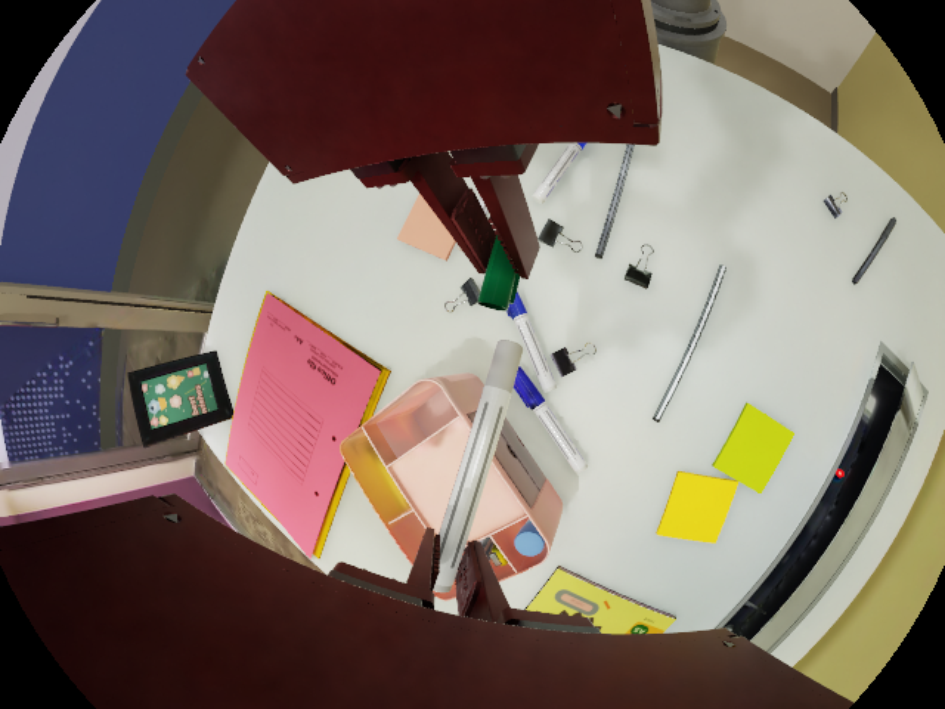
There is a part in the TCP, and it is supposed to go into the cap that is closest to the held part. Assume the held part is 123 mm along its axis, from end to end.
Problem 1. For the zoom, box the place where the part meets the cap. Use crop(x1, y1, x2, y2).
crop(430, 250, 630, 450)
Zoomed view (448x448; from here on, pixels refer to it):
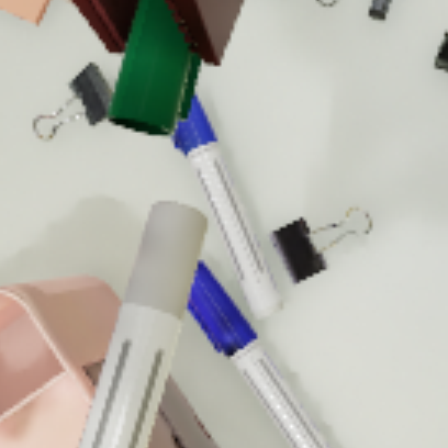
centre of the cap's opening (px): [140, 127]
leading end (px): [180, 212]
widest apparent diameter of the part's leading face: 60 px
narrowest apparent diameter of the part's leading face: 20 px
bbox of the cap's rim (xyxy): [110, 118, 170, 135]
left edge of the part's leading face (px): [151, 203]
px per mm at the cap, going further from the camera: 0.7
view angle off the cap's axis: 81°
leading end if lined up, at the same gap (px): [122, 199]
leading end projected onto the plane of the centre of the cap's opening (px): [198, 137]

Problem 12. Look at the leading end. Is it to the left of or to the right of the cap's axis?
right

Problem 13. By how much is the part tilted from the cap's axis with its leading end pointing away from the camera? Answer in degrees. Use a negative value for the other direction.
15

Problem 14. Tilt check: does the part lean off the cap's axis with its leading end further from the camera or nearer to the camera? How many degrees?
further, 15°

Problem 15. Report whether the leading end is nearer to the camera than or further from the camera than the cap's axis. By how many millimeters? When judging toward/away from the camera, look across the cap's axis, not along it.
Can't tell exactly from this view: somewhere between 8 mm nearer and 11 mm further. A closer look or another angle would help.
